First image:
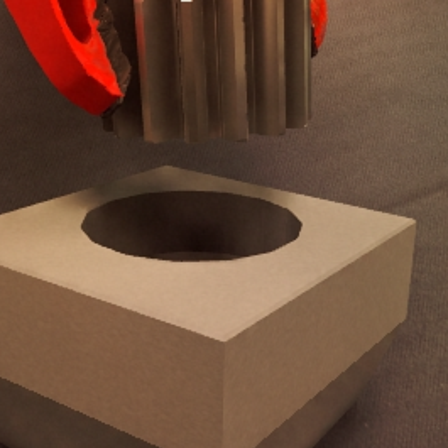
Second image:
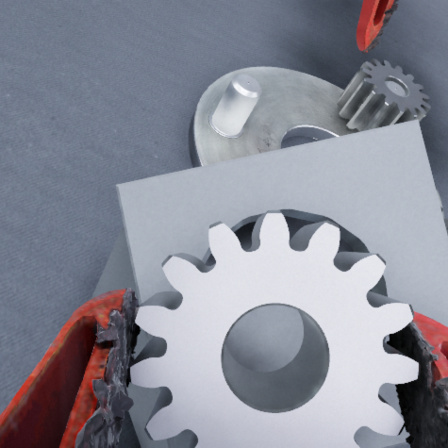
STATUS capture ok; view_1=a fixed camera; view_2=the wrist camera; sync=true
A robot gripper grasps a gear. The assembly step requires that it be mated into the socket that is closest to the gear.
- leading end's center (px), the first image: (208, 122)
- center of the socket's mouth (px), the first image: (193, 221)
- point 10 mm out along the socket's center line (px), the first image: (193, 174)
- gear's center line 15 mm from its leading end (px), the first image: (204, 47)
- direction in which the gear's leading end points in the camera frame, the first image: [0.03, 0.94, 0.33]
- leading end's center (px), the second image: (263, 331)
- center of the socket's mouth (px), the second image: (288, 310)
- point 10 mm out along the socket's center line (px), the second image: (292, 313)
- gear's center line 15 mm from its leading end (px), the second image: (269, 345)
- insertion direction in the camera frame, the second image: [0.00, 0.10, 1.00]
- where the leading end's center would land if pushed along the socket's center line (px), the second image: (260, 323)
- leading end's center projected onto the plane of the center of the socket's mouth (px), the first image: (206, 212)

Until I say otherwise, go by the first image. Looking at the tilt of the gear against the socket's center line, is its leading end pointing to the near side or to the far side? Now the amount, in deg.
1° to the near side

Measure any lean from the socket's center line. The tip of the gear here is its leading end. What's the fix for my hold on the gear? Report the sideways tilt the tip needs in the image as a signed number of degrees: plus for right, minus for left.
-4°

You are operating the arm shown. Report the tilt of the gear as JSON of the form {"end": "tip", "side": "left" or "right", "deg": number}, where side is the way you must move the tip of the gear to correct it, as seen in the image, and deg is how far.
{"end": "tip", "side": "left", "deg": 4}

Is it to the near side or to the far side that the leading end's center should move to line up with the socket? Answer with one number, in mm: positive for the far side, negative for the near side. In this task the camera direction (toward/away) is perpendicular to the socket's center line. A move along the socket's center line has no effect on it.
-6.1

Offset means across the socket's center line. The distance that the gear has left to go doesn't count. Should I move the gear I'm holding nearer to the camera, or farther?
I should move it nearer.

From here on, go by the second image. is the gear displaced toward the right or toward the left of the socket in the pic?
toward the left

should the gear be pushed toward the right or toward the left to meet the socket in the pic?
toward the right

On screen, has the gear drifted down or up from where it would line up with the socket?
Down

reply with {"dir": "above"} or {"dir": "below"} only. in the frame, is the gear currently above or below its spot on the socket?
{"dir": "below"}

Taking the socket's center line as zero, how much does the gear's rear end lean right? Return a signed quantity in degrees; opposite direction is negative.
2
